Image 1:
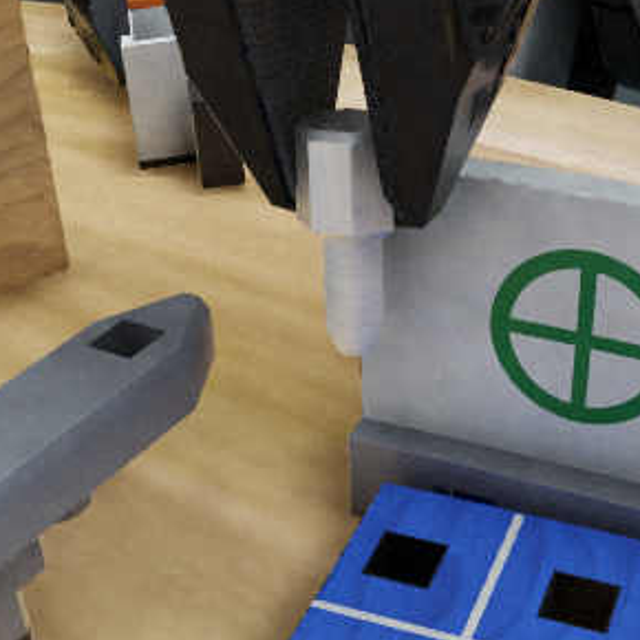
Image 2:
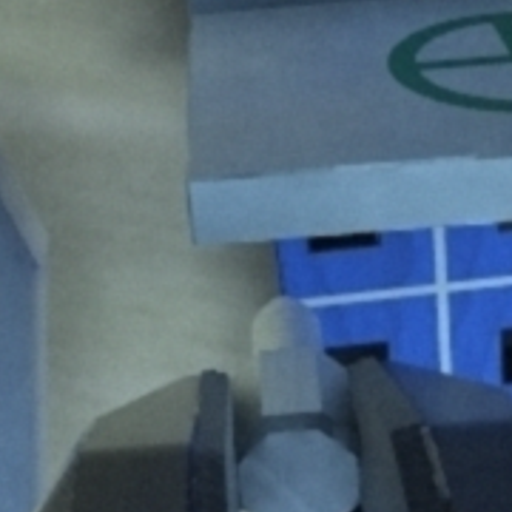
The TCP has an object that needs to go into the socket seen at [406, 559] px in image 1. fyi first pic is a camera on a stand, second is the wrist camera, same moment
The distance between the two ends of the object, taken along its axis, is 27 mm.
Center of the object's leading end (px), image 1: [355, 349]
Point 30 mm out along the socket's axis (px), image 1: [405, 348]
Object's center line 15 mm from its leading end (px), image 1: [352, 226]
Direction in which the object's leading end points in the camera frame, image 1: [0.08, 0.80, 0.59]
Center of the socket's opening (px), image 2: [341, 217]
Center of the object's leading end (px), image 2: [284, 314]
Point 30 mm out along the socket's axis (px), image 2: [372, 367]
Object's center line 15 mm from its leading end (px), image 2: [291, 397]
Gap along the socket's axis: 25.9 mm
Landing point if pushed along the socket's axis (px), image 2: [272, 192]
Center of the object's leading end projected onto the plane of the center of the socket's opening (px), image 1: [361, 524]
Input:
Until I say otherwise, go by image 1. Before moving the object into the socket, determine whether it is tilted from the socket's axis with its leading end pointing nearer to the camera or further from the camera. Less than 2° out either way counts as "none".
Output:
Nearer
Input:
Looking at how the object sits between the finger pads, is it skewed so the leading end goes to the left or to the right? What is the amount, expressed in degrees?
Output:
2° right
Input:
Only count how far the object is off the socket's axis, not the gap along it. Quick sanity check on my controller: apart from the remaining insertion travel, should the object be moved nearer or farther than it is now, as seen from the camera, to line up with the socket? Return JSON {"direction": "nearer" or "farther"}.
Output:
{"direction": "nearer"}
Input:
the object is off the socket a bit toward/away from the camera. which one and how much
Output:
away, 6.8 mm
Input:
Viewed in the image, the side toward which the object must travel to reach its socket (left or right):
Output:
Right
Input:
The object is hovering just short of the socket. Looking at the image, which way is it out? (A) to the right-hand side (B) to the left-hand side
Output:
B
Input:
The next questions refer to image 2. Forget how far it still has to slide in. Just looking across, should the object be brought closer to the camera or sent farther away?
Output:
farther away
